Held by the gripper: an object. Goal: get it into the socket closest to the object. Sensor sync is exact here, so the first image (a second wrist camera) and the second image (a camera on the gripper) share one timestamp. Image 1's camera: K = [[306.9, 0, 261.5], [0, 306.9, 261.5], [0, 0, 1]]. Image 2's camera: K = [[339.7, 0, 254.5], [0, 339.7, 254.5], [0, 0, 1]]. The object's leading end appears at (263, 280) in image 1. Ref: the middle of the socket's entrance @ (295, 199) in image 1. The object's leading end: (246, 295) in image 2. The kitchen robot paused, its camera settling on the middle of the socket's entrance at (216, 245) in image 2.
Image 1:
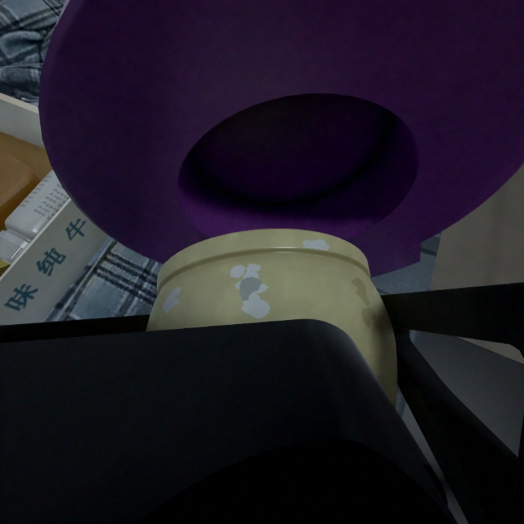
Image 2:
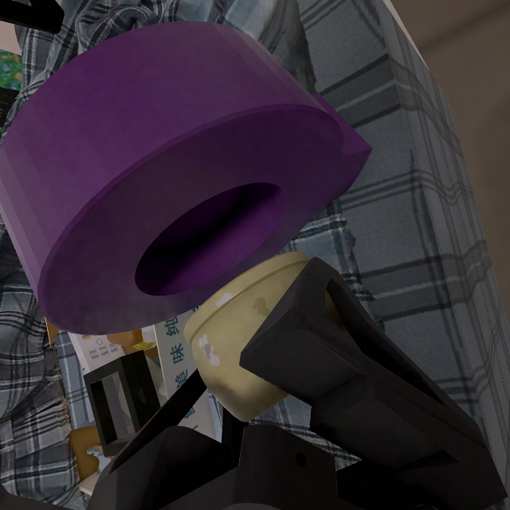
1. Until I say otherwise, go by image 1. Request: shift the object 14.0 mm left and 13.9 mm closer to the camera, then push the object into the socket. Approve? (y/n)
No. That move goes the wrong way. Move the object 14.0 mm right and 13.9 mm closer to the camera. Then push it straight in.
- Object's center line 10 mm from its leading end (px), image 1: (265, 307)
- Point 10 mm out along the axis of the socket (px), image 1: (298, 224)
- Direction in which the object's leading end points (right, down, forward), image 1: [-0.07, -0.90, 0.44]
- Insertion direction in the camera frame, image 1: [-0.07, -0.90, 0.44]
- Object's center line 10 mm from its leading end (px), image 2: (257, 311)
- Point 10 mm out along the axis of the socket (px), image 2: (228, 262)
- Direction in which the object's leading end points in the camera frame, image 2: [-0.55, -0.77, 0.32]
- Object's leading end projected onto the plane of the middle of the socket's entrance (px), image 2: (222, 259)
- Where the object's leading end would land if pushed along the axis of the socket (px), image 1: (259, 226)
